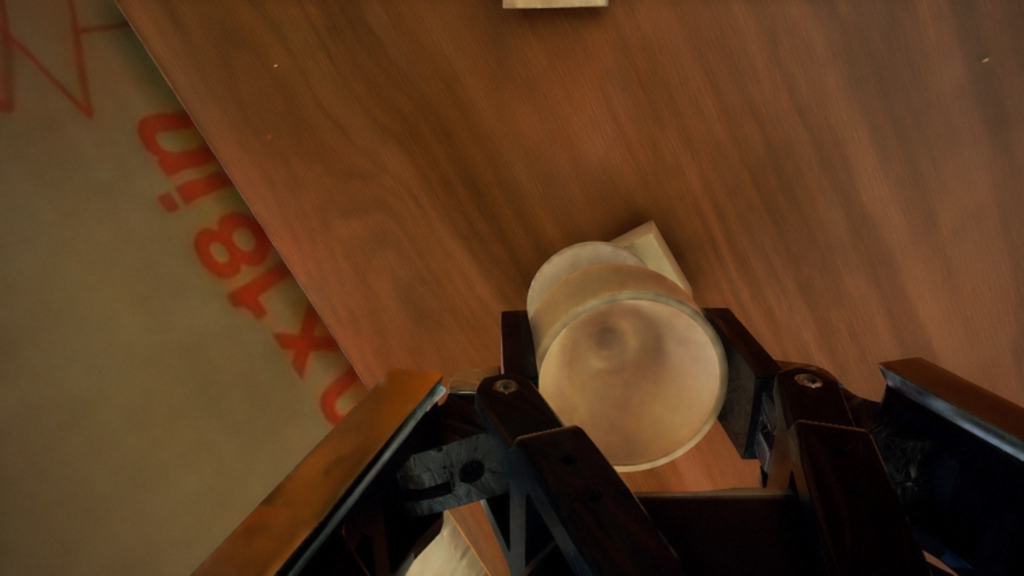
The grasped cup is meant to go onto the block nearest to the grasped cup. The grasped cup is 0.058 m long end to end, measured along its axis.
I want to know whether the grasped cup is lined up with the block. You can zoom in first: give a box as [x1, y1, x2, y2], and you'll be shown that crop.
[420, 170, 800, 550]
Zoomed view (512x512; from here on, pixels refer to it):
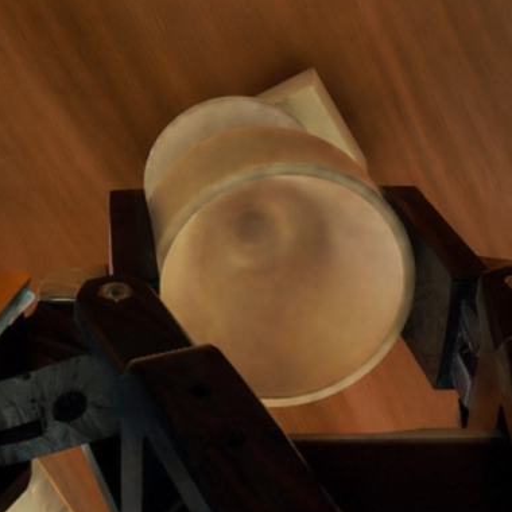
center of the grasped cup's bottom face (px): [231, 180]
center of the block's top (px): [286, 161]
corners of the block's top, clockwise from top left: [204, 138], [312, 83], [371, 185], [263, 234]
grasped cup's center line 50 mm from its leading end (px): [274, 272]
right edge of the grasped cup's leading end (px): [318, 186]
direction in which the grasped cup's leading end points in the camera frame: [-0.03, -0.31, 0.95]
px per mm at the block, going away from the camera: 3.8
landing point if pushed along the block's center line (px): [235, 163]

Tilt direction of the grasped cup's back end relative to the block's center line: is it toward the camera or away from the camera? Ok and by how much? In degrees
toward, 6°

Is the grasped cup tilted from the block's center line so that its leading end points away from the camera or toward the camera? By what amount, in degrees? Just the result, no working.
away, 6°

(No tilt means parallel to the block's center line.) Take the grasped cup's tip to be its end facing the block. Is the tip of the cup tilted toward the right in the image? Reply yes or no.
no

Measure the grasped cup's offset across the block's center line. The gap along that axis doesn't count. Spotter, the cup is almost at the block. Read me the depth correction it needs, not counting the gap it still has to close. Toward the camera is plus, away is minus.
+2.3 mm

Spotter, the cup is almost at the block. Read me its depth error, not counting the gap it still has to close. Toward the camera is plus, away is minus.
-2.3 mm

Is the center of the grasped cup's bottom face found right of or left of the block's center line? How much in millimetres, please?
left, 12.3 mm
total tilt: 14°
